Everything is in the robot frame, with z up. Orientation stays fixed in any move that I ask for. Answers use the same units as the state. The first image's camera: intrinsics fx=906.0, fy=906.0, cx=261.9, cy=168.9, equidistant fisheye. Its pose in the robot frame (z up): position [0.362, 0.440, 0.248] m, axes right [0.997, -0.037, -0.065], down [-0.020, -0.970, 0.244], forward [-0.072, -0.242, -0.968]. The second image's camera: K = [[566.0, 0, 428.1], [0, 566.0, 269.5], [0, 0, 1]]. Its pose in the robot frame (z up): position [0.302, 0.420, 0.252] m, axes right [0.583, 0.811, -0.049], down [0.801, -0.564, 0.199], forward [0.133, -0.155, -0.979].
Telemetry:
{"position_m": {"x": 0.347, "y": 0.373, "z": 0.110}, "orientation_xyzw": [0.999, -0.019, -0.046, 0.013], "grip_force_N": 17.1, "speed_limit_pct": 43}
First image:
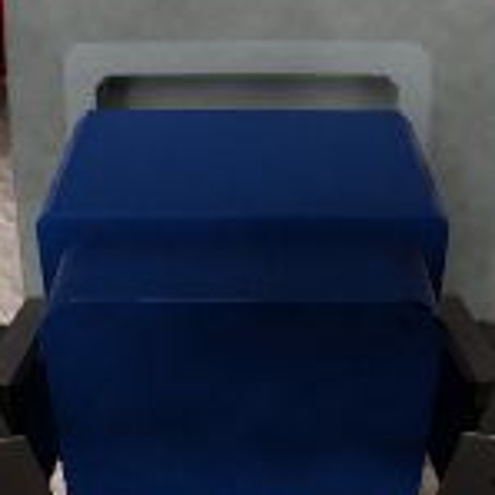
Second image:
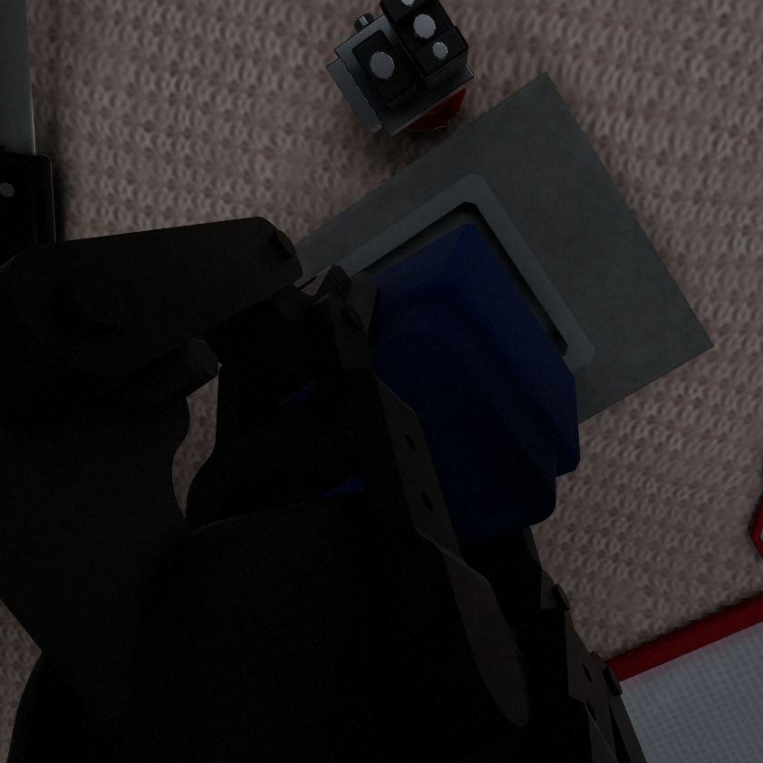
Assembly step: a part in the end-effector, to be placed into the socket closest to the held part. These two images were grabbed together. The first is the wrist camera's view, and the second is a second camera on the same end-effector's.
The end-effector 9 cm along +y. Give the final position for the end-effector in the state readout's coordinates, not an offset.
{"x": 0.347, "y": 0.463, "z": 0.110}
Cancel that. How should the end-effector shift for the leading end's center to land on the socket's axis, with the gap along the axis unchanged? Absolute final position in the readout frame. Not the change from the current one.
{"x": 0.346, "y": 0.374, "z": 0.110}
